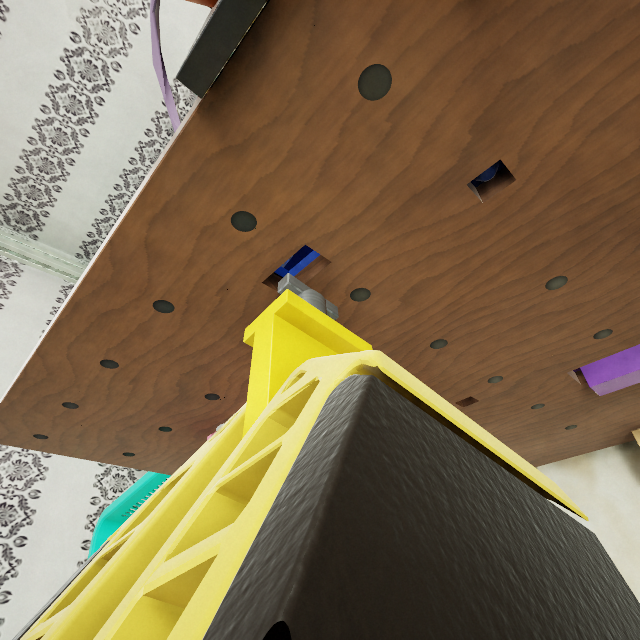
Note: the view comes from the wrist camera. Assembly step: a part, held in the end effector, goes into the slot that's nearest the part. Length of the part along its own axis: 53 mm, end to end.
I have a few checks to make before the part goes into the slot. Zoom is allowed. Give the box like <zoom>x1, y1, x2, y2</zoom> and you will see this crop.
<zoom>170, 170, 410, 410</zoom>
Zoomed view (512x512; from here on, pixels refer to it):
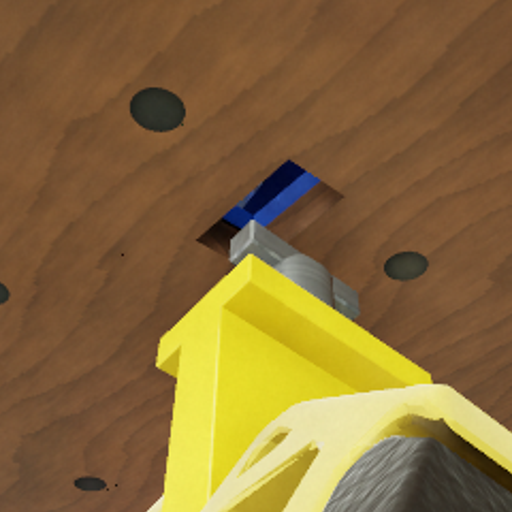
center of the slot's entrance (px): (268, 218)
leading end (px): (296, 266)
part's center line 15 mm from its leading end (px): (299, 358)
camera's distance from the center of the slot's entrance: 10.8 cm
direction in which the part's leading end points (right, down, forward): [-0.04, -0.66, 0.75]
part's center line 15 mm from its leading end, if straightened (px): (300, 377)
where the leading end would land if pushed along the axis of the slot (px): (292, 194)
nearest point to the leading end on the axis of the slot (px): (269, 290)
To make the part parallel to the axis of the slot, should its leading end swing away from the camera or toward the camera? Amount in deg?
toward, 11 deg
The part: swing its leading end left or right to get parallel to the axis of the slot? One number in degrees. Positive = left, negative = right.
1
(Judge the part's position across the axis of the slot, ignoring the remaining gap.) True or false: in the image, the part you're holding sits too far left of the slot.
False
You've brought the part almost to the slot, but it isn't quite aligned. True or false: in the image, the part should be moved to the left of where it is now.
True
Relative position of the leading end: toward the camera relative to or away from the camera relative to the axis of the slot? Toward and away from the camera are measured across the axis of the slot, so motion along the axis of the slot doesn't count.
toward
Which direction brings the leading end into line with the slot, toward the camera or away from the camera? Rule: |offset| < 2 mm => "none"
away
